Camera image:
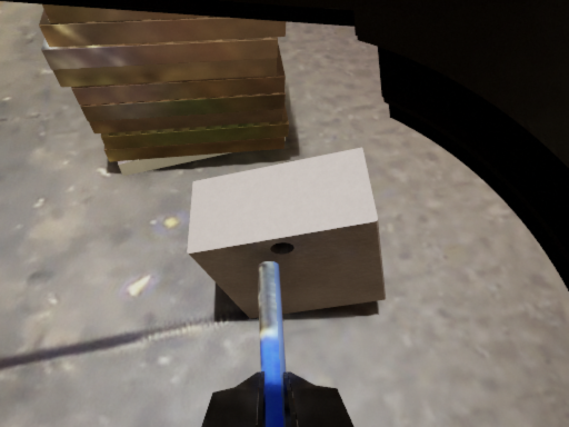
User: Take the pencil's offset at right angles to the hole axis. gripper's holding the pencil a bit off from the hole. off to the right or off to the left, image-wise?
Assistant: to the left
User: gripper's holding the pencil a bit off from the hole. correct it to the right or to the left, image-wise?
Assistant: to the right
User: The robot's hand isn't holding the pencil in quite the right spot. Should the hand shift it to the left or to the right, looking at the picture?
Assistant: It should shift it to the right.
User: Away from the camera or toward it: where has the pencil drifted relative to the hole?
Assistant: Away from it
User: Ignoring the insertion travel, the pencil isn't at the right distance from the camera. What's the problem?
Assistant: It's too far from the camera.
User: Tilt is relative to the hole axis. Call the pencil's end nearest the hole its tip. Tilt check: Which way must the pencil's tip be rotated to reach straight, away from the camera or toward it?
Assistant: The tip must be rotated 3° toward the camera.
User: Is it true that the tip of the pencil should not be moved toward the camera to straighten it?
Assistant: No
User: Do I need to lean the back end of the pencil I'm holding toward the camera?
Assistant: No.
